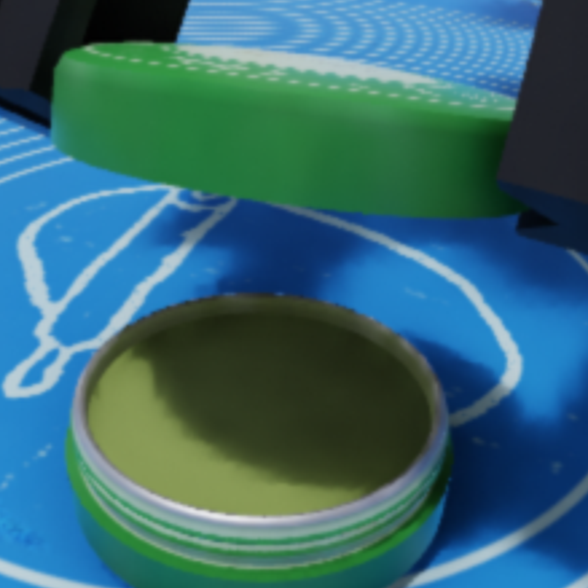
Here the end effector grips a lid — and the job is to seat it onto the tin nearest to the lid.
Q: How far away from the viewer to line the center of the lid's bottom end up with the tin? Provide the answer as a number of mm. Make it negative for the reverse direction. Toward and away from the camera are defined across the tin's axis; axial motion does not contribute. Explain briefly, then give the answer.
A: Lower end at (295, 152), tin at (260, 386)
Gap along the axis ≈ 25.3 mm
Pushed straight on, it lands at (284, 366)
Its miss has a component of 21.2 px away from the viewer
Scale that way ≈ 5.39 px/mm
Offset = 21.2 / 5.39 = 3.9 mm
So: -3.9
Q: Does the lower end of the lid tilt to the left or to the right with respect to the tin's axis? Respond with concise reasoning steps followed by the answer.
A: Lower end at (295, 152)
10 mm back along its center line: (309, 51)
If it were straight, that would be at (300, 53)
The difference has a component of 9.2 px to the right
At about 10.89 px/mm, that's 9.2 / 10.89 = 0.8 mm
Its top leans asin(0.8 / 10) = 5° that way, so its lower end points to the left
So: Left
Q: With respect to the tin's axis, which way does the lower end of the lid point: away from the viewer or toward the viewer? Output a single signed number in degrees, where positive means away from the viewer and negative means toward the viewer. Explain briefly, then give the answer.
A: If it were straight, the lid would be seen about 69° from end-on
It's seen about 80° from end-on
Its top leans 80 - 69 = 11° away from the viewer, so its lower end points toward the viewer
So: -11
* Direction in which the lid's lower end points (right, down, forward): [-0.13, 0.87, 0.48]
